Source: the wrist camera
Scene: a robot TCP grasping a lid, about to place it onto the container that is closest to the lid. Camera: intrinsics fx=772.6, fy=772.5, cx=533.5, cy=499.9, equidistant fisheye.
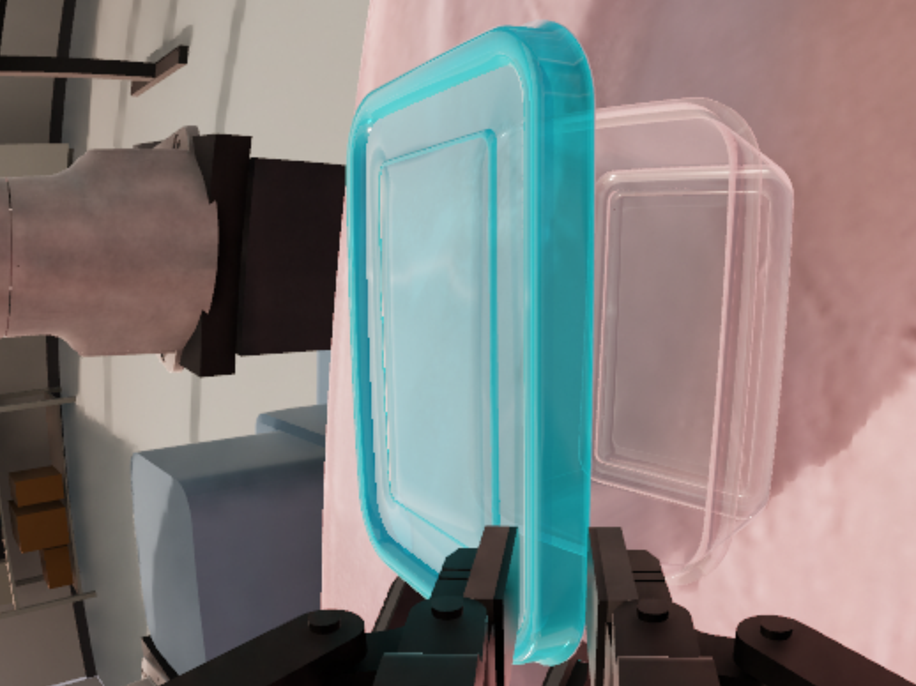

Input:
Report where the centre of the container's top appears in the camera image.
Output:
(579, 335)

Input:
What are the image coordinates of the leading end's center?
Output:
(458, 341)

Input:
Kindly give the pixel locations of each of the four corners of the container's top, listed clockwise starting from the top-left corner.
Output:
(475, 130), (739, 95), (702, 598), (463, 515)

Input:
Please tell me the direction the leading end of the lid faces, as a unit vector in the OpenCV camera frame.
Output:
[0.84, -0.17, 0.52]

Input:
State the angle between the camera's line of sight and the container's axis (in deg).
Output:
41 deg

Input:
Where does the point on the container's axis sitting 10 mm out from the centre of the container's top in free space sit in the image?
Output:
(556, 336)

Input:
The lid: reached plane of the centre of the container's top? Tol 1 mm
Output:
no

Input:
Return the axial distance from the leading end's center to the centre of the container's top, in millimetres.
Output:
47.1 mm

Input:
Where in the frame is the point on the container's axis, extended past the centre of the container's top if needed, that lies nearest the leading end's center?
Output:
(456, 338)

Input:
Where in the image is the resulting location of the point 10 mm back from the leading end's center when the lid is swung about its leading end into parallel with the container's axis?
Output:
(427, 343)

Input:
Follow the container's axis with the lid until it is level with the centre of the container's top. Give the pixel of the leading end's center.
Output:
(582, 338)

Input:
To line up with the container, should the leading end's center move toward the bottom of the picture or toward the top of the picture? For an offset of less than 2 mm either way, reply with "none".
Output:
none

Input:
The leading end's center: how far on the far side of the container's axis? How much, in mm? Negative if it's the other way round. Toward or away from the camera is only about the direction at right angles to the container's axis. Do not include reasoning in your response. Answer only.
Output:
-1.0

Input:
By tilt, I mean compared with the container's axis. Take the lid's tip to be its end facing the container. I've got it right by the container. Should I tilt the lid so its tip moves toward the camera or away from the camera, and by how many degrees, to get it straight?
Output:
Tip away from the camera, 13°

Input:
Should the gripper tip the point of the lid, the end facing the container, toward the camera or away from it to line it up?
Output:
Away from it

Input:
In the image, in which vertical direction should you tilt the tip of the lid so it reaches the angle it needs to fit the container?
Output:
Down

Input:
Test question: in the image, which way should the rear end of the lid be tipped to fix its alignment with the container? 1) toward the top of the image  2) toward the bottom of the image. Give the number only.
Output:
1

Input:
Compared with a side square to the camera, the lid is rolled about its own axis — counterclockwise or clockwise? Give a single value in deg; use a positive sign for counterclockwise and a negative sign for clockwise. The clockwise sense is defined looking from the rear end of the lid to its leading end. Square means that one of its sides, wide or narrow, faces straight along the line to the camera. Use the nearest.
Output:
-7
